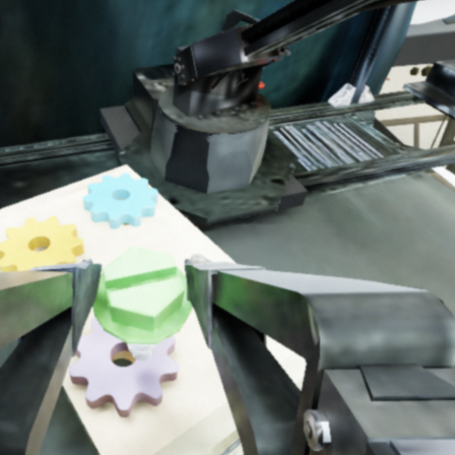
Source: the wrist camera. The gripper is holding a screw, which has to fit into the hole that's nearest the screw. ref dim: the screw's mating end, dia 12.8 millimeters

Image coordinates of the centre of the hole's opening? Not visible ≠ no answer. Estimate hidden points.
(123, 354)

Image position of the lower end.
(142, 348)

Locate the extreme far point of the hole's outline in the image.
(123, 342)

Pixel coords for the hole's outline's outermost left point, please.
(109, 354)

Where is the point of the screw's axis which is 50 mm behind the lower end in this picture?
(144, 294)

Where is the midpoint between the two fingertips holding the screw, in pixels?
(143, 268)

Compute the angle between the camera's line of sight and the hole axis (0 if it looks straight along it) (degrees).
30 degrees

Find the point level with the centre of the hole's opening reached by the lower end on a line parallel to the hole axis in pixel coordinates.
(142, 366)

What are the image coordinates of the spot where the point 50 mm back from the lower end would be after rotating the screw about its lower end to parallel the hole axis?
(142, 275)

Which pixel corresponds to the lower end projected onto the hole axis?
(122, 335)

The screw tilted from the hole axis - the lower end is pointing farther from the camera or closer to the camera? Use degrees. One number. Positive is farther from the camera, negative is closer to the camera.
9

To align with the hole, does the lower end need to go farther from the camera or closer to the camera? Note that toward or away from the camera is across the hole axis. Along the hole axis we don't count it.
farther

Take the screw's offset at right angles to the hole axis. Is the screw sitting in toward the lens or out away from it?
in

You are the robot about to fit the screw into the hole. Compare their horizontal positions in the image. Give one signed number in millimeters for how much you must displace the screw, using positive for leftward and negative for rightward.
+9 mm
